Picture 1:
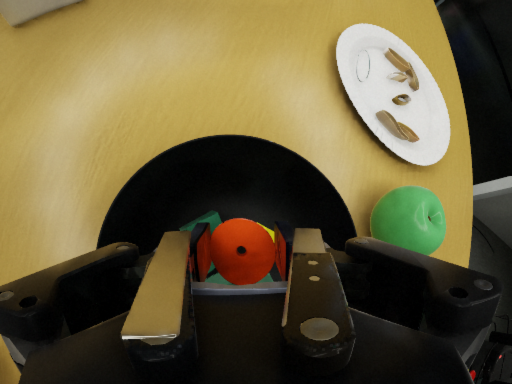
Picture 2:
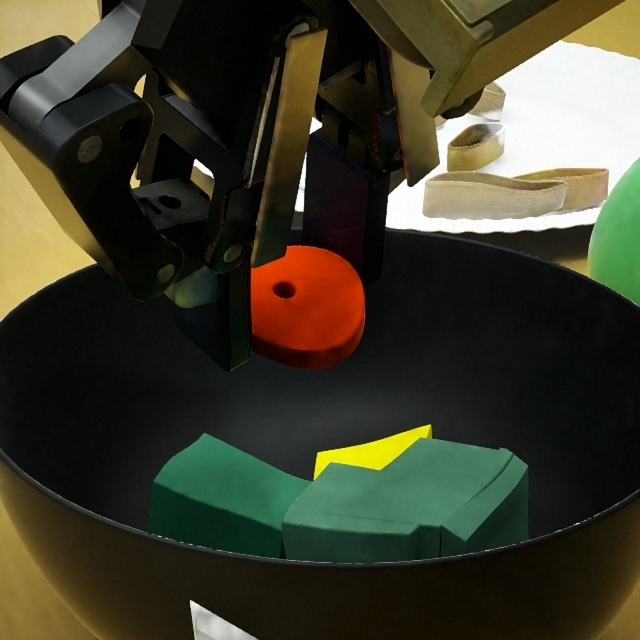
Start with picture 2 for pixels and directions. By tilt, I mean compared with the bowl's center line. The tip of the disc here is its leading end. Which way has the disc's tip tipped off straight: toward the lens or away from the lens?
Away from the lens, by 20°.
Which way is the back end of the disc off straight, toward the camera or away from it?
Toward the camera, by 20°.
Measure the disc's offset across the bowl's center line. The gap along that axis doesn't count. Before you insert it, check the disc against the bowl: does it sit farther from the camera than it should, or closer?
Farther
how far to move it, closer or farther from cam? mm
closer, 11.0 mm
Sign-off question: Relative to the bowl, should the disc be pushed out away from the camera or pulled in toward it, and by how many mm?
In toward the camera, 11.0 mm
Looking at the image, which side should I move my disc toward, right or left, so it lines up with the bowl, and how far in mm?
Right, 9.3 mm
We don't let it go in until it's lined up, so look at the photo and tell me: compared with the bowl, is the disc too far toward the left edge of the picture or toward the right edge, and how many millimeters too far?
Toward the left edge, 9.3 mm
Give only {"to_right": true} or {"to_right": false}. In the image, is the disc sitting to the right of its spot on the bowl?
{"to_right": false}
